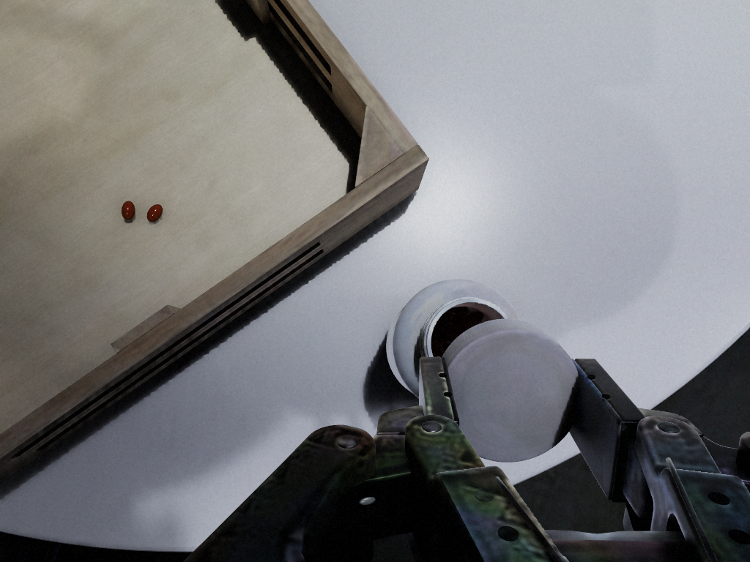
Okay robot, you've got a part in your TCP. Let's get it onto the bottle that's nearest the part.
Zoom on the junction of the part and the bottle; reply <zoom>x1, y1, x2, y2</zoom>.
<zoom>350, 280, 620, 550</zoom>
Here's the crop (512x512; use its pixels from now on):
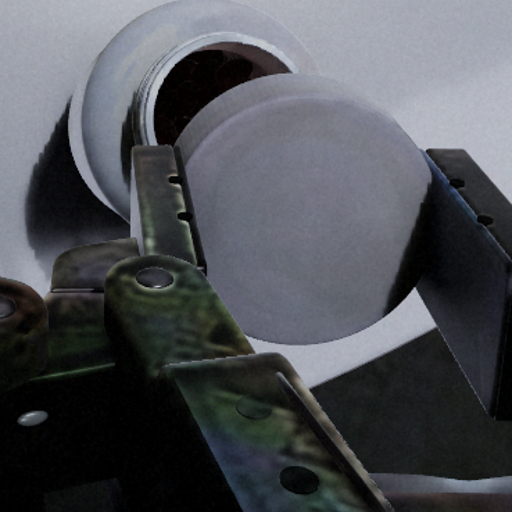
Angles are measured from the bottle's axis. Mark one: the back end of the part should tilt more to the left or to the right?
right
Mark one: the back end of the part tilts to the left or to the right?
left
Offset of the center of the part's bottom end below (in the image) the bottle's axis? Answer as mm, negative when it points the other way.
+12.5
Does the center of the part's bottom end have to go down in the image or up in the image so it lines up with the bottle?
Up
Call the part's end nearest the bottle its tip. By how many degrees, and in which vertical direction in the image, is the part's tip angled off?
19.7° up
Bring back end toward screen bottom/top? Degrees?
Toward screen top, 19.7°
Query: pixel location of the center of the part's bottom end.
[289, 195]
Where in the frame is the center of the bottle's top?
[231, 120]
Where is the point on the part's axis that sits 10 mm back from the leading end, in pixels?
[303, 222]
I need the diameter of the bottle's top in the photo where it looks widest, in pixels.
177 px
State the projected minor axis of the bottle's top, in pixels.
171 px
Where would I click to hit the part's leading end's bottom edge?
[283, 312]
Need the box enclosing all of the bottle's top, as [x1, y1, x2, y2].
[145, 34, 317, 208]
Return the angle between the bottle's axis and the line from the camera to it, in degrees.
11.6°
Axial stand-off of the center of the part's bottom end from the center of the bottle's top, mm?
Unclear when looking along the axis: roughly 27 to 50 mm. A side view would settle it.
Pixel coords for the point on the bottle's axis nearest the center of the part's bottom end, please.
[286, 115]
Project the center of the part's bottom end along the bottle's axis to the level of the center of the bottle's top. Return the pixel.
[233, 184]
